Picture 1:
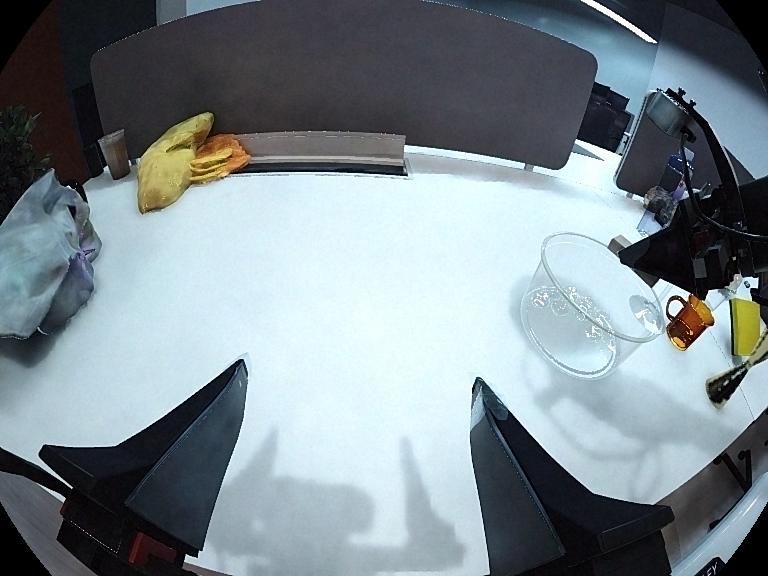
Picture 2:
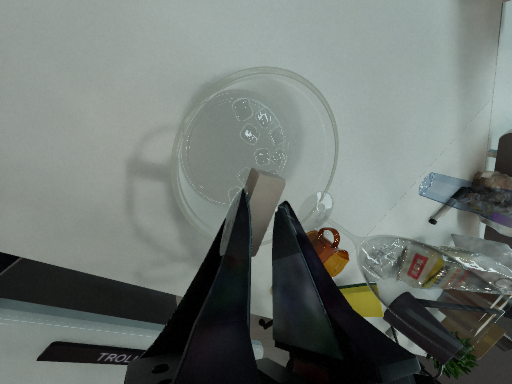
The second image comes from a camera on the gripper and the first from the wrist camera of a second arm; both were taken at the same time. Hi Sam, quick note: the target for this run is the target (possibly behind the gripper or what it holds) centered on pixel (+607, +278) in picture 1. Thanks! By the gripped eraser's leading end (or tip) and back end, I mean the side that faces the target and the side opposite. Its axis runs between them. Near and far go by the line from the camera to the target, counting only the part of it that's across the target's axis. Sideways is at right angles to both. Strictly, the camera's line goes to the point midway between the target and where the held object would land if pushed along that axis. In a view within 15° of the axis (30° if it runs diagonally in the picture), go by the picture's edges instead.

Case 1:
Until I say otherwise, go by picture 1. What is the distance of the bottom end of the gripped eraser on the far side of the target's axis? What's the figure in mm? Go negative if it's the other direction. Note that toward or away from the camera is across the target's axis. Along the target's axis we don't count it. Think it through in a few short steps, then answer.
Picture 1: leading end at [632, 264], target at [607, 278]
Picture 2: leading end at [251, 210], target at [269, 174]
Let g be the gap along the axis, d the offset away from picture 1's camera, and s the offset downward in picture 1
s ≈ 12.7 mm
In picture 1 it looks 22.6 mm out along the axis: 0.9 g + 0.44 d - 0.01 s = 22.6
In picture 2 it looks 3.0 mm out along the axis: 0.55 g + 0.76 d + 0.35 s = 3.0
Solving: g = 40.5 mm, d = -31.2 mm
So: -31.2

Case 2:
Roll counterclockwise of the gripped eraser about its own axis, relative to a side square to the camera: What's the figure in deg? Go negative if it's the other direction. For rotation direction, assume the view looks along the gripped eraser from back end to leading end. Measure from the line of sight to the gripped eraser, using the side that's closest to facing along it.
-10

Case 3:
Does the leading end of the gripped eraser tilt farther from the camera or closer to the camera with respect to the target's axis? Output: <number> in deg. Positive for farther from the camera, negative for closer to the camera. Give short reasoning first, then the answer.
If it were straight, the gripped eraser would be seen about 69° from end-on
It's seen about 65° from end-on
Its back end leans 69 - 65 = 4° closer to the camera, so its leading end points farther from the camera
So: 4

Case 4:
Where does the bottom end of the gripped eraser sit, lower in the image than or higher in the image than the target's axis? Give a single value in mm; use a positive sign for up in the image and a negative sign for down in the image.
-12.7

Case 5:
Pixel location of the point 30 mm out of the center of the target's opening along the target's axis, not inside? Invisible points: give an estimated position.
[622, 254]

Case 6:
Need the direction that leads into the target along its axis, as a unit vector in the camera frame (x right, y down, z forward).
[-0.09, 0.71, 0.70]

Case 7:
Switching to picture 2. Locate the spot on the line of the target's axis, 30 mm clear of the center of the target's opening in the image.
[289, 187]

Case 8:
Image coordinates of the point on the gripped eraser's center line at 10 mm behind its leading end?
[256, 219]

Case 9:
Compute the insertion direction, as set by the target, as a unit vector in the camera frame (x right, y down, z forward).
[-0.40, -0.39, 0.83]

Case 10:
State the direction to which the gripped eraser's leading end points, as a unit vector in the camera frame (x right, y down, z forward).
[-0.34, -0.36, 0.87]

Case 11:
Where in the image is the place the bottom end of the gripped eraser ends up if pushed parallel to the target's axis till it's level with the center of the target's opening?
[232, 186]

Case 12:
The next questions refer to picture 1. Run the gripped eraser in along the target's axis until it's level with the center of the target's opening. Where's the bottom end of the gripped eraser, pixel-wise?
[609, 299]

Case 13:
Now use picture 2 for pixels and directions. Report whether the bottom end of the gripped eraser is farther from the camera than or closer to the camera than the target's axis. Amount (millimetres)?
18.9 mm closer
